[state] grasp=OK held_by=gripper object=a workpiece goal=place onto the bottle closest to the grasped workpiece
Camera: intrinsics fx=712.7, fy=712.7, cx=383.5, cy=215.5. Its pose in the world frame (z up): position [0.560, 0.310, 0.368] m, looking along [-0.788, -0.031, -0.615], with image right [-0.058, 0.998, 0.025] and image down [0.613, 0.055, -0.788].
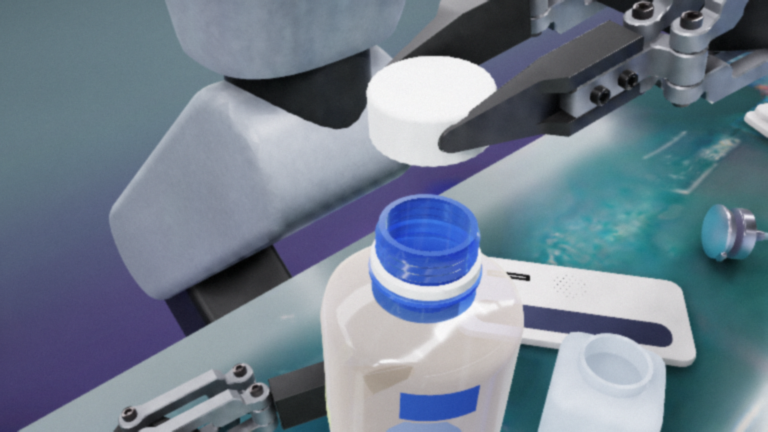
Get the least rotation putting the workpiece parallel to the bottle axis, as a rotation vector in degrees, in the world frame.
[-4, -2, 0]
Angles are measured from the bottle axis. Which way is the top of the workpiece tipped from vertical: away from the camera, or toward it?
toward
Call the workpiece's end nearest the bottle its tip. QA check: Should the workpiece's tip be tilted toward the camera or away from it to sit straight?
The tip should be tilted 2° toward the camera.
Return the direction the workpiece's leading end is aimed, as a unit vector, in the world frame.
[-0.04, 0.07, -1.00]
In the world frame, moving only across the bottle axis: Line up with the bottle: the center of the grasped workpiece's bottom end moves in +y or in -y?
+y
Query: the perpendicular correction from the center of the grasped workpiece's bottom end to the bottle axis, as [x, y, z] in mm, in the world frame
[13.3, 0.7, 0.0]
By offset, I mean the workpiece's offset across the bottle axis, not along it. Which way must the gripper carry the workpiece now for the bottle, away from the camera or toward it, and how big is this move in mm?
Toward the camera, 13.3 mm.
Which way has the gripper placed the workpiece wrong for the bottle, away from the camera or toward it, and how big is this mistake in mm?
Away from the camera, 13.3 mm.
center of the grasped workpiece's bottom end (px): (431, 130)
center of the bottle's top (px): (428, 223)
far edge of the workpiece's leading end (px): (433, 98)
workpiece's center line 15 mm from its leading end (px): (431, 85)
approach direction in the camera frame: [-0.02, 0.79, 0.61]
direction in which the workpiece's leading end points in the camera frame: [0.05, 0.76, 0.64]
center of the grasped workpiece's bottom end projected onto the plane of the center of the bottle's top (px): (426, 196)
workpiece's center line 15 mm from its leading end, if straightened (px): (434, 84)
